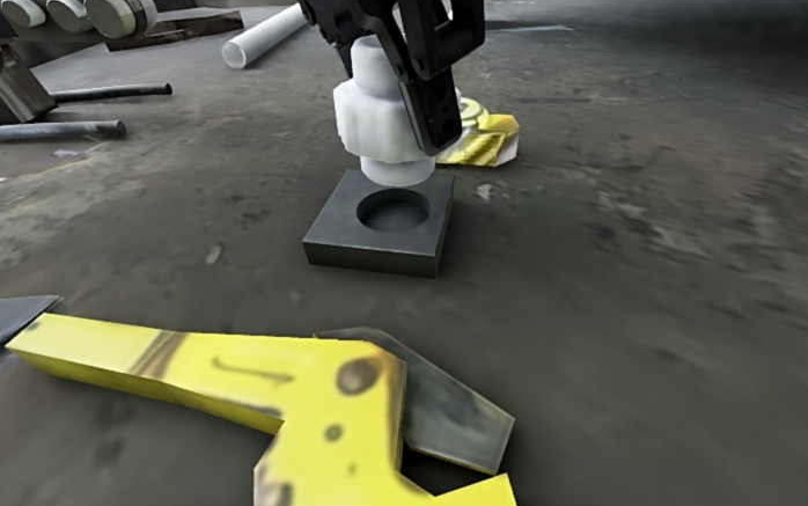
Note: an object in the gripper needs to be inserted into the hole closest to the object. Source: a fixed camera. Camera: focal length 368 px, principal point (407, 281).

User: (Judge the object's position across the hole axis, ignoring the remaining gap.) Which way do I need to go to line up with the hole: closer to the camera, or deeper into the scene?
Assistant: Closer to the camera.

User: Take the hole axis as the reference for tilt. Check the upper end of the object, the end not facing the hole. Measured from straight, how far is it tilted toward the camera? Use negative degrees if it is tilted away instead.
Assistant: -2°

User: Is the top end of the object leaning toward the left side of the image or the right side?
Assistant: Right side

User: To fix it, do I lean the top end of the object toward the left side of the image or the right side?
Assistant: Left side

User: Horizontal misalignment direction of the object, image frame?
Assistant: right
